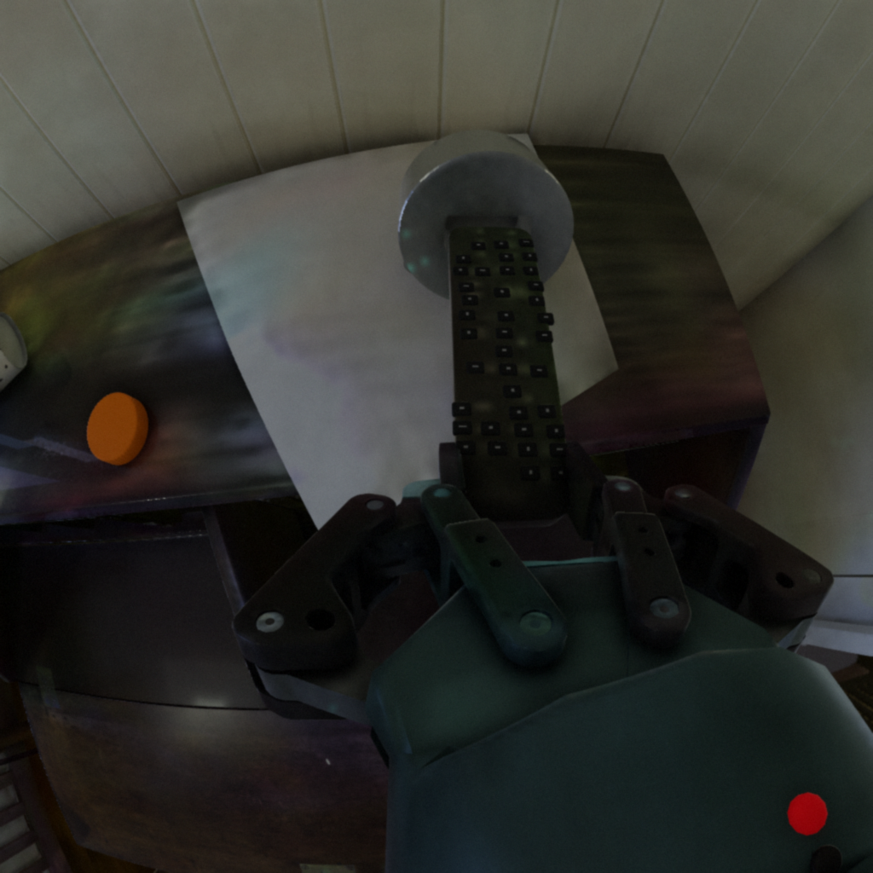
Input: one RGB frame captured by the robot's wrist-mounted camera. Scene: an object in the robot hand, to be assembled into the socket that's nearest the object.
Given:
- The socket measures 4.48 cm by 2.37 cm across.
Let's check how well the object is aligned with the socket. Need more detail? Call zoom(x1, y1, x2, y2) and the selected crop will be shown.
zoom(300, 190, 670, 560)
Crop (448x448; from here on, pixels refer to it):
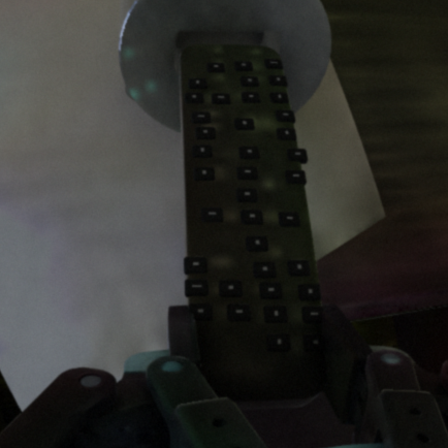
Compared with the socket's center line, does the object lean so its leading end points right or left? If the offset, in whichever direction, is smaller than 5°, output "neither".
right
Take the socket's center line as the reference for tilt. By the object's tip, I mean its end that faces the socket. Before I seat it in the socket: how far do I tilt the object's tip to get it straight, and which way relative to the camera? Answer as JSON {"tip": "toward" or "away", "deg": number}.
{"tip": "away", "deg": 14}
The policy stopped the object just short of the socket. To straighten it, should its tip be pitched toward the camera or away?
Its tip should be pitched away from the camera.
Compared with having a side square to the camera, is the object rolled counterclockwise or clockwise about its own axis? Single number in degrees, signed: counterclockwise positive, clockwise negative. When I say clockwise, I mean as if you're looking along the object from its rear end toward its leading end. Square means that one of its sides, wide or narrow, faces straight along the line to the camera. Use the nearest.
-10
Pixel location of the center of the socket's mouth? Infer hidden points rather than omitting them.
(227, 54)
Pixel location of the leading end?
(227, 58)
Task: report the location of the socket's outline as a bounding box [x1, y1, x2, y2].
[174, 29, 281, 78]
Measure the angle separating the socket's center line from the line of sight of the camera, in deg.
28°
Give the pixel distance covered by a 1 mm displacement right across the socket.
2.3
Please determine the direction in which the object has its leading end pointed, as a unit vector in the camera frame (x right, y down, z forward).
[-0.01, -0.92, 0.38]
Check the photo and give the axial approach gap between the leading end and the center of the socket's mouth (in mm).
3.7 mm
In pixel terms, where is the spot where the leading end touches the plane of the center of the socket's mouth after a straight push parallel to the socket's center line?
(226, 54)
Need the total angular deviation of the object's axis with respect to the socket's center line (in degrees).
16°
